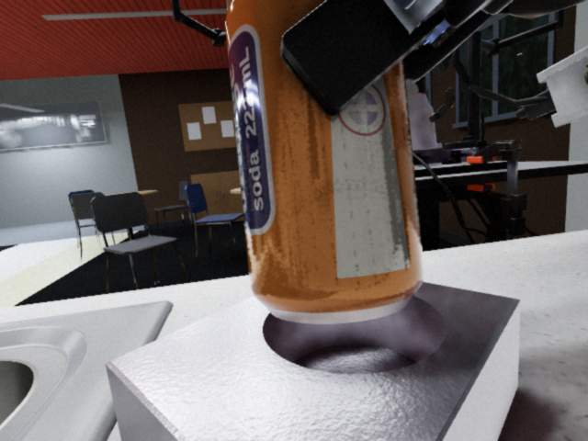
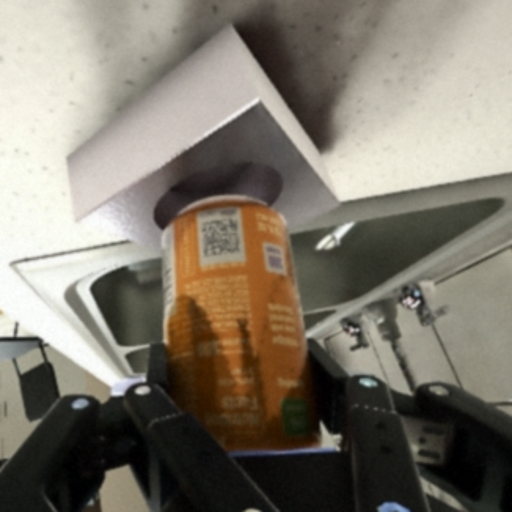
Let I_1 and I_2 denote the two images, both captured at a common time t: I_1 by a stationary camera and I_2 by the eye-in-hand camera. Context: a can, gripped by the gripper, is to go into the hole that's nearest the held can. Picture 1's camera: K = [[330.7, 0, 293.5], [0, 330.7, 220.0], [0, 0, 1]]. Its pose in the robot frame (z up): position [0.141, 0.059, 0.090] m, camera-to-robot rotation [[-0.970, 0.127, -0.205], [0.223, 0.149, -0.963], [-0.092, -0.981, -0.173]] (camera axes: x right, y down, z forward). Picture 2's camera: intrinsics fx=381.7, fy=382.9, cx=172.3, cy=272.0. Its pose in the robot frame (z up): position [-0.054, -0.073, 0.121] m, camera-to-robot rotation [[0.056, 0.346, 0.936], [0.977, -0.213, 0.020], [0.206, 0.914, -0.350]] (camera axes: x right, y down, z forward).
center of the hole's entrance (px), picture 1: (350, 318)
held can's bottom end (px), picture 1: (337, 303)
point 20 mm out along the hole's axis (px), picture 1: (346, 263)
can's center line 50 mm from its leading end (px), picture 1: (322, 157)
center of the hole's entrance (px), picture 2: (217, 204)
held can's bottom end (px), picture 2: (222, 221)
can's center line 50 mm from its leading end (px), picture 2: (231, 326)
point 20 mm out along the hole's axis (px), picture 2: (228, 243)
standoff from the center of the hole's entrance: 7 mm
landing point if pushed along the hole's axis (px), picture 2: (218, 209)
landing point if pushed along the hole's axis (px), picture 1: (338, 321)
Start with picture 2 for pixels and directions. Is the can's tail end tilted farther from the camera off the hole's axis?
no
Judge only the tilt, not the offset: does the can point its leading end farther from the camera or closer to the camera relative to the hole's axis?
farther
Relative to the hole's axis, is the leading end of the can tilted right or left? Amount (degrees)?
right, 9°
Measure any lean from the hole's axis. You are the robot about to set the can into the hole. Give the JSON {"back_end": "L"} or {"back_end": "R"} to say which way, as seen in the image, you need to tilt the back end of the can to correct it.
{"back_end": "R"}
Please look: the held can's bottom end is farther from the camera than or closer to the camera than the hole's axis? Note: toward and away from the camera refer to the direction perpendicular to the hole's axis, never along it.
farther
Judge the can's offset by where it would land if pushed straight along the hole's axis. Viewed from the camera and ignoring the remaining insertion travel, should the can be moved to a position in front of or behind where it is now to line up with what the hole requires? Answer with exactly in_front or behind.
in_front
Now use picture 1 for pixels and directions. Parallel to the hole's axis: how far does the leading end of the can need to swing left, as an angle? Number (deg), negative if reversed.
+2
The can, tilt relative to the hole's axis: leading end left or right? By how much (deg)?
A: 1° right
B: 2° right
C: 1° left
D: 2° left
B
